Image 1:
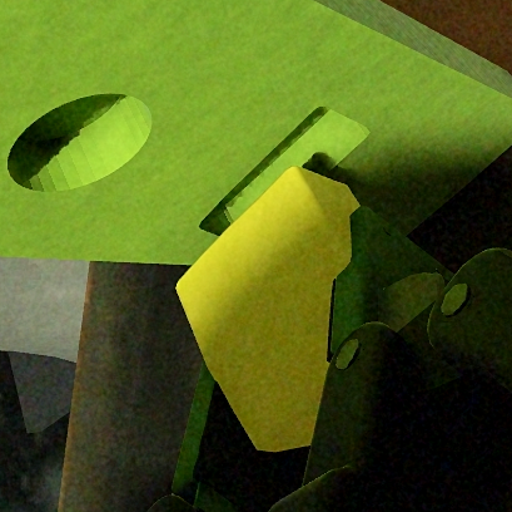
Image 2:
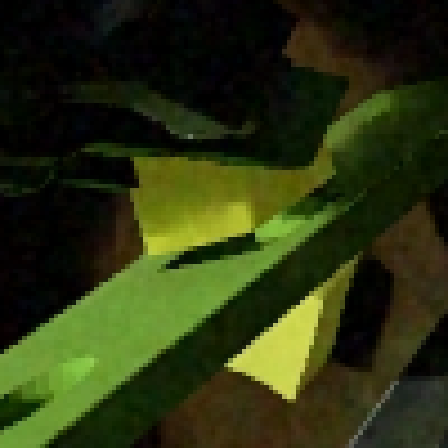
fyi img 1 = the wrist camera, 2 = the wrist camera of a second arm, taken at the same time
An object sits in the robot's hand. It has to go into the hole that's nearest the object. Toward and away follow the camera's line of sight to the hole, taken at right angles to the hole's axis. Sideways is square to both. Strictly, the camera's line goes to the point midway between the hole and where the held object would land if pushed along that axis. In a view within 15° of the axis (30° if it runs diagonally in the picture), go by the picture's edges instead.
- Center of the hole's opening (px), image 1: (281, 181)
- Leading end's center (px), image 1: (256, 236)
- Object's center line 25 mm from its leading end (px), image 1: (319, 351)
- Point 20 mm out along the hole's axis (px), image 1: (330, 265)
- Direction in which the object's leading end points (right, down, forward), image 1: [-0.45, -0.68, 0.58]
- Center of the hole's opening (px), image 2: (256, 229)
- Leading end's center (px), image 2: (246, 215)
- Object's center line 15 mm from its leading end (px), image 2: (232, 168)
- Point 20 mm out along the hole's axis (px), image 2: (244, 164)
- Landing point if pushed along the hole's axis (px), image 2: (251, 243)
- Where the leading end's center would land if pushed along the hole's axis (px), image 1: (236, 200)
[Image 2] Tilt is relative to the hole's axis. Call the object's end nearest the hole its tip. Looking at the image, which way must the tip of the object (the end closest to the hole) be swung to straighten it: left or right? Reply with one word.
left
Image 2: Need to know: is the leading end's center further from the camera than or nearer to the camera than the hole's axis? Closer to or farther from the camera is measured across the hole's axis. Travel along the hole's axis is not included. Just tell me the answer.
Nearer
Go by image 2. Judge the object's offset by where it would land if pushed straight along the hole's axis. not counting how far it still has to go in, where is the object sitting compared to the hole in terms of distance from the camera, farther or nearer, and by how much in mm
nearer, 9.6 mm
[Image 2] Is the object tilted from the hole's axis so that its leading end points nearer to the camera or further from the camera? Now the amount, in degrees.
0°
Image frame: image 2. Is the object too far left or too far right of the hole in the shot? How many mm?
Left, 1.4 mm
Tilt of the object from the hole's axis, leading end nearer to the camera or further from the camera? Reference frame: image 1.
Further
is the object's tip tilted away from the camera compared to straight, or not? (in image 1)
yes
